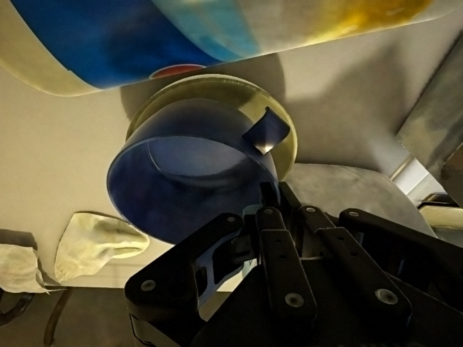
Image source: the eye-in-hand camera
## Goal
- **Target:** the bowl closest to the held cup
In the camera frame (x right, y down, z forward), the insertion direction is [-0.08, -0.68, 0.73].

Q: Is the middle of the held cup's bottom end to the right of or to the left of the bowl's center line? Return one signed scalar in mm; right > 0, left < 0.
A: -6.8

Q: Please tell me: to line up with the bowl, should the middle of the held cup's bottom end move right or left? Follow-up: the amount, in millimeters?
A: Right, 6.8 mm

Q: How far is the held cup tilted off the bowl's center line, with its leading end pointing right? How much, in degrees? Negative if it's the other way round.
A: 7

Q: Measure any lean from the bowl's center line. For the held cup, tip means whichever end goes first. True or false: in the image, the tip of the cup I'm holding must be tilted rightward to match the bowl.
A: False

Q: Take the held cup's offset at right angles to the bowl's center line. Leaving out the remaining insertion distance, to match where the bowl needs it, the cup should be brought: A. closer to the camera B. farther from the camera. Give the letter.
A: B

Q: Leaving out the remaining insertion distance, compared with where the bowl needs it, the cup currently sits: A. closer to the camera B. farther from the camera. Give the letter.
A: A

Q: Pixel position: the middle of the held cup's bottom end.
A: [205, 151]

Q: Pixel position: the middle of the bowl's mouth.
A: [213, 160]

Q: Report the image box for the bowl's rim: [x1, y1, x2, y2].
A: [129, 82, 294, 211]

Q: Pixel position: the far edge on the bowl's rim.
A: [214, 211]

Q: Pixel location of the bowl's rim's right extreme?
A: [292, 158]

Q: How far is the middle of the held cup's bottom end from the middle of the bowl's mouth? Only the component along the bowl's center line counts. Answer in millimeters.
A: 9.9 mm

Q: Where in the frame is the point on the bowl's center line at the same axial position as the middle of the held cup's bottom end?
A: [214, 168]

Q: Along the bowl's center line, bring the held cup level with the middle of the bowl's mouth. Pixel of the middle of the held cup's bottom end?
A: [205, 144]

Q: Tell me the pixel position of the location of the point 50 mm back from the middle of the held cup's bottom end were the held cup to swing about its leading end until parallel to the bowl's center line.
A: [205, 200]
